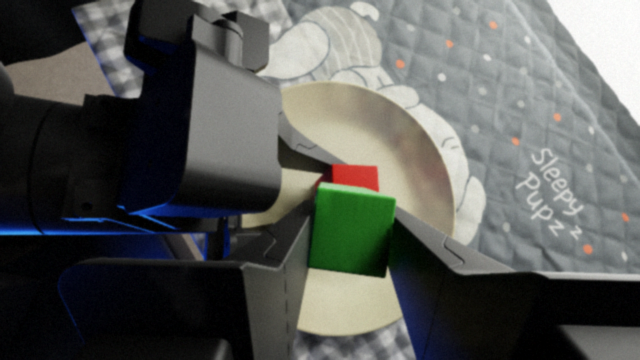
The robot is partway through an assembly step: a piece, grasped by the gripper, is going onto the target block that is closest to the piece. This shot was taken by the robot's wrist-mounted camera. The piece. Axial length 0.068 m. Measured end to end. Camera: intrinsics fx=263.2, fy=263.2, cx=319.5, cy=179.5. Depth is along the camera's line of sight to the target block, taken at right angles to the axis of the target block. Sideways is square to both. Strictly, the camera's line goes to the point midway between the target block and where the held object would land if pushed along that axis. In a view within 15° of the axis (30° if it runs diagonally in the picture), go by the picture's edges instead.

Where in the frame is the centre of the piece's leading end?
(339, 208)
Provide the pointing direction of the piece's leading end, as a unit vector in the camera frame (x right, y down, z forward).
[0.02, -0.02, 1.00]
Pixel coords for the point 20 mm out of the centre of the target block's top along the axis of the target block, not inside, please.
(368, 182)
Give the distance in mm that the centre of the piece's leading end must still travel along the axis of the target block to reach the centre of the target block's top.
6.1 mm
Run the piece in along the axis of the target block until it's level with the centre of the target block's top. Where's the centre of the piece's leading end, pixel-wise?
(337, 209)
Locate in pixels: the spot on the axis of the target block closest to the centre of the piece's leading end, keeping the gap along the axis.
(359, 186)
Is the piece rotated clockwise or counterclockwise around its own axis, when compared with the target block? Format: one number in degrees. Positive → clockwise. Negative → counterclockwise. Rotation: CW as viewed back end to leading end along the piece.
7
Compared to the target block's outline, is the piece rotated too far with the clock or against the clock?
with
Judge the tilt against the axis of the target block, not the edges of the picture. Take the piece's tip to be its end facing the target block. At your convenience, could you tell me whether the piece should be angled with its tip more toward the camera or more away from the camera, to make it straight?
Toward
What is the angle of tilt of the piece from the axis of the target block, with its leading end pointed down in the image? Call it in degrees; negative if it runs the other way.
-7
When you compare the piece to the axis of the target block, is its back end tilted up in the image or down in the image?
Down
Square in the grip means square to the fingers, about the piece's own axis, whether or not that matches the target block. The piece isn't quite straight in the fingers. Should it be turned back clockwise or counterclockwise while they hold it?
It should be turned back counterclockwise, 6 degrees.
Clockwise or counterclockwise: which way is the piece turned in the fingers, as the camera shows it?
clockwise
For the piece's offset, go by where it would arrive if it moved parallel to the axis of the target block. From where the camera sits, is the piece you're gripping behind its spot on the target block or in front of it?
In front
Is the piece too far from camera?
No
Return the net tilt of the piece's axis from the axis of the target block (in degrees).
18°
